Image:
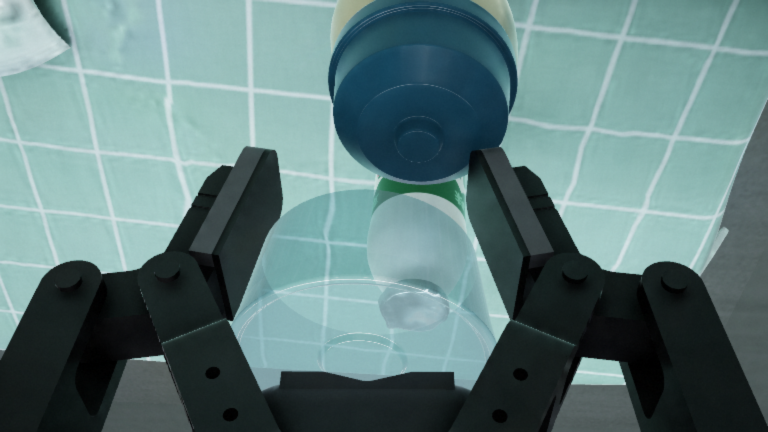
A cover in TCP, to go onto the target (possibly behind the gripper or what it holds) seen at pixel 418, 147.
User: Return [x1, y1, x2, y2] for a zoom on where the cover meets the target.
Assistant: [210, 102, 540, 432]
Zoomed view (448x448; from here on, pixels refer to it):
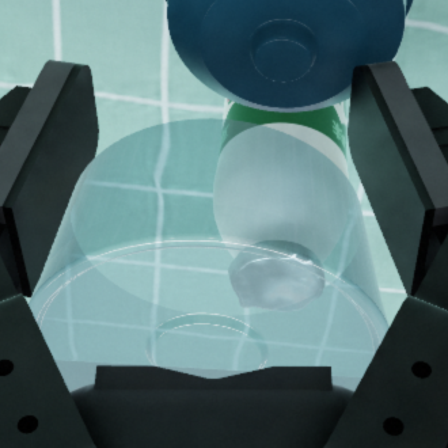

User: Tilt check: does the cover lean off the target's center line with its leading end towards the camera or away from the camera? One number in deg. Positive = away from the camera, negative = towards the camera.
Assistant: 1

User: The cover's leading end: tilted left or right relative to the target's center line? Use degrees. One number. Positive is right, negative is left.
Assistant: -1

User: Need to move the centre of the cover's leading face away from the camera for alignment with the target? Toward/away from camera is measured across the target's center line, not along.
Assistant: No

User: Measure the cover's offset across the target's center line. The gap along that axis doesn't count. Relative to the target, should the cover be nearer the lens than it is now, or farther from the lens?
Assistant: Nearer

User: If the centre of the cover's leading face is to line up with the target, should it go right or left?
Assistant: Right

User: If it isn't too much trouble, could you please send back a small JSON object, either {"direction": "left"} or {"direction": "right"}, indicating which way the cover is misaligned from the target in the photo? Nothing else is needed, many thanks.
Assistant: {"direction": "left"}
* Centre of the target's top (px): [283, 61]
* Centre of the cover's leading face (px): [216, 226]
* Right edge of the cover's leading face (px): [362, 235]
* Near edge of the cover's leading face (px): [221, 117]
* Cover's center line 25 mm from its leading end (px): [207, 353]
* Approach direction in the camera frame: [0.06, -0.70, 0.71]
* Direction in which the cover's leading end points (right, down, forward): [0.04, -0.70, 0.72]
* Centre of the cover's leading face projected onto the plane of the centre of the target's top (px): [227, 113]
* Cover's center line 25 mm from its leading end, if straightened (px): [203, 354]
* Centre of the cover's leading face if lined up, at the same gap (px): [277, 174]
